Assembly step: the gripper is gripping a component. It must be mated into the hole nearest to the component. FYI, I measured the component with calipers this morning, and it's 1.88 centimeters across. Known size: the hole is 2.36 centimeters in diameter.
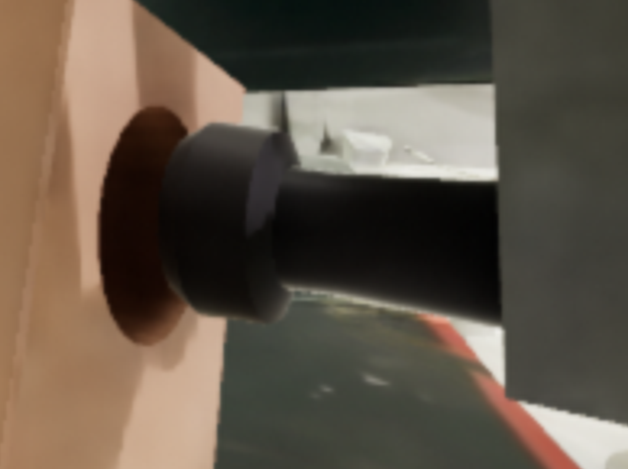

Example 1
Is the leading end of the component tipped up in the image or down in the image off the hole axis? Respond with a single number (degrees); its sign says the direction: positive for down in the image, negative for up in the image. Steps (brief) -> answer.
Leading end at [191, 214]
20 mm back along its center line: [427, 244]
If it were straight, that would be at [426, 239]
The difference has a component of 5.3 px down in the image
At about 12.28 px/mm, that's 5.3 / 12.28 = 0.4 mm
Its back end leans asin(0.4 / 20) = 1° that way, so its leading end points up in the image
Answer: -1

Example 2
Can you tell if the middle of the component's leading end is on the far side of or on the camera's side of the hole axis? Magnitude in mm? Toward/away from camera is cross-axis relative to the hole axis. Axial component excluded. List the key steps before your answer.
Leading end at [191, 214], hole at [157, 223]
Gap along the axis ≈ 2.6 mm
Pushed straight in, it lands at [166, 212]
Its miss has a component of 9.1 px away from the camera
Scale that way ≈ 4.34 px/mm
Offset = 9.1 / 4.34 = 2.1 mm
Answer: 2.1 mm to the far side

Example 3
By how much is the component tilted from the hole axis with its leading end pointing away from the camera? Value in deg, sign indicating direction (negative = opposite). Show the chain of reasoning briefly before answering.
Leading end at [191, 214]
20 mm back along its center line: [427, 244]
If it were straight, that would be at [426, 239]
The difference has a component of 0.9 px away from the camera
At about 2.24 px/mm, that's 0.9 / 2.24 = 0.4 mm
Its back end leans asin(0.4 / 20) = 1° that way, so its leading end points towards the camera
Answer: -1
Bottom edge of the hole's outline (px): [149, 346]
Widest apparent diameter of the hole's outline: 241 px
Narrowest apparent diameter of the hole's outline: 107 px
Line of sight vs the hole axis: 65 degrees
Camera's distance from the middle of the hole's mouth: 8.1 cm
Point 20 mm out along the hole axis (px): [385, 249]
